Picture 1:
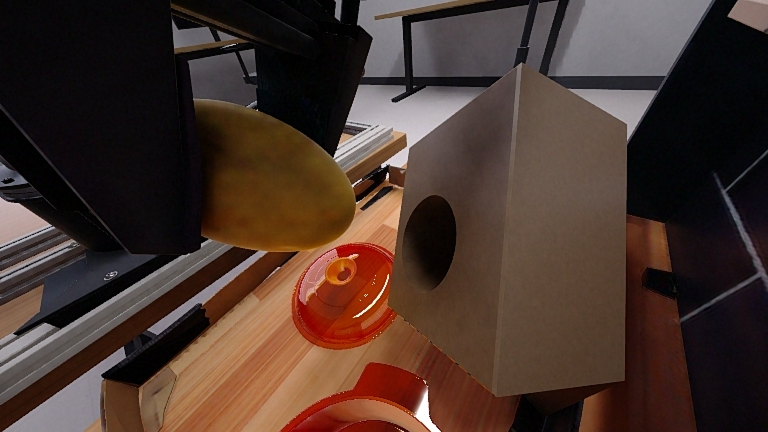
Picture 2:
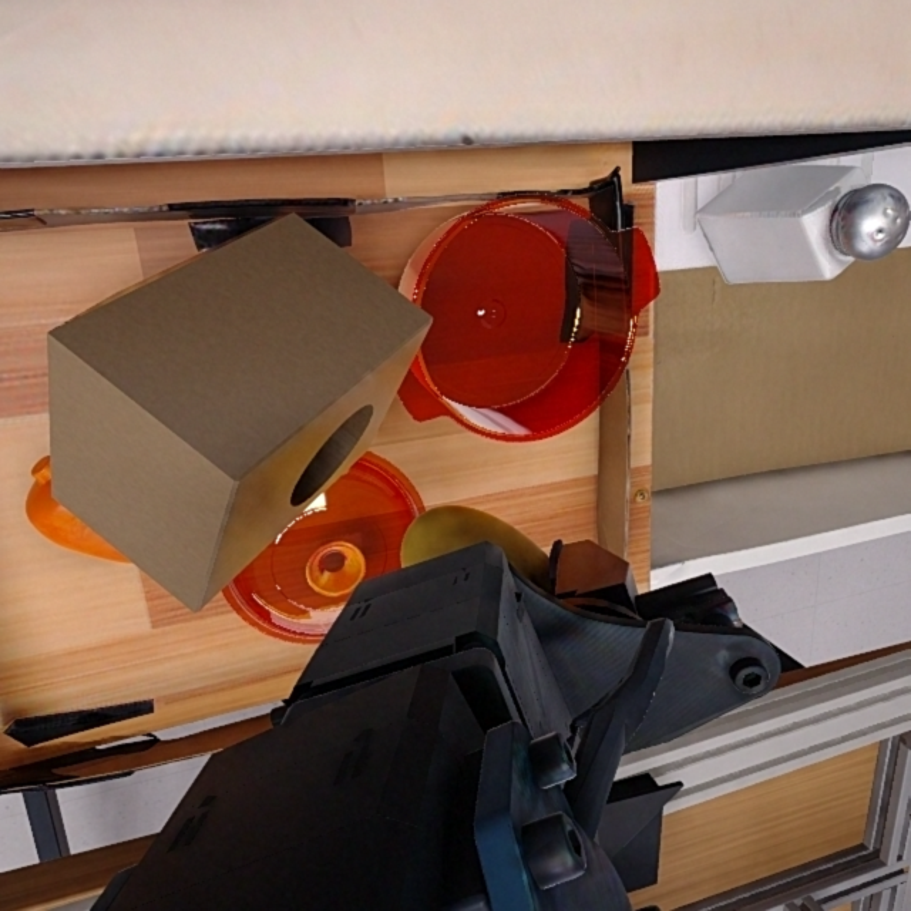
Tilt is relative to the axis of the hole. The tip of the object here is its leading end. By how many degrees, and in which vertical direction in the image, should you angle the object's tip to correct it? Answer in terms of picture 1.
10° up

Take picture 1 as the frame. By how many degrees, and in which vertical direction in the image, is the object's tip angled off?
10° down

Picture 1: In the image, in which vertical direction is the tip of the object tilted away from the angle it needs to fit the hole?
Down

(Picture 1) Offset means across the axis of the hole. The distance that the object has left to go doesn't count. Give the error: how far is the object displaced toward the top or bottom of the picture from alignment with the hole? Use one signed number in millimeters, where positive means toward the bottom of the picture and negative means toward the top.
-3 mm

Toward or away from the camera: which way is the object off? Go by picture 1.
Toward the camera

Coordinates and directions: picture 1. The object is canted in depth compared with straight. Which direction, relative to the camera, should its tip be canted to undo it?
Toward the camera
